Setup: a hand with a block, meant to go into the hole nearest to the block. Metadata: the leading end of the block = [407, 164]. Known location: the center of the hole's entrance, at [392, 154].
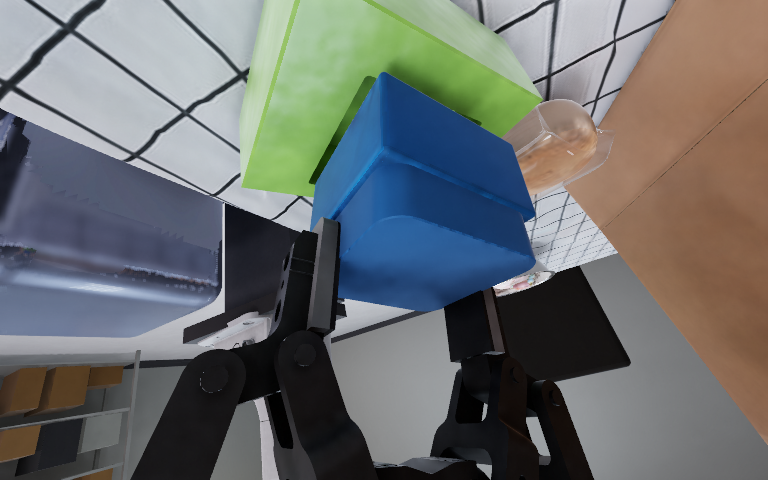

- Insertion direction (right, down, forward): [-0.22, -0.88, 0.42]
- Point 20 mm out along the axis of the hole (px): [402, 186]
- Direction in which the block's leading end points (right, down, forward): [-0.02, -0.86, 0.51]
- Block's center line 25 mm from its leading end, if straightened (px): [422, 212]
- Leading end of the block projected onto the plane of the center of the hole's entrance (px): [398, 137]

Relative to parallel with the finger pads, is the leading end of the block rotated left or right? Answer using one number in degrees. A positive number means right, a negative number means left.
-1.3

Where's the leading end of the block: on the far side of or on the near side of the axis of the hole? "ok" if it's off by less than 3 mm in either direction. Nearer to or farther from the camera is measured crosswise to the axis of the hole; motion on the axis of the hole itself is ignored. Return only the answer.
Near side

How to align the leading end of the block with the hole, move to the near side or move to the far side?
Far side

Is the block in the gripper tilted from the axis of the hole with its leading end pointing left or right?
Right

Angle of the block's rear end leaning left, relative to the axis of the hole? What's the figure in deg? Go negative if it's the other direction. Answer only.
9.7

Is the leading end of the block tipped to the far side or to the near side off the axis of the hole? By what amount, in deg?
8.0° to the far side

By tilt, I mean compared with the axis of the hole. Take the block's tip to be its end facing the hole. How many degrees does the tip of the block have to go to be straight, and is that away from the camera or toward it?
8.0°, toward the camera
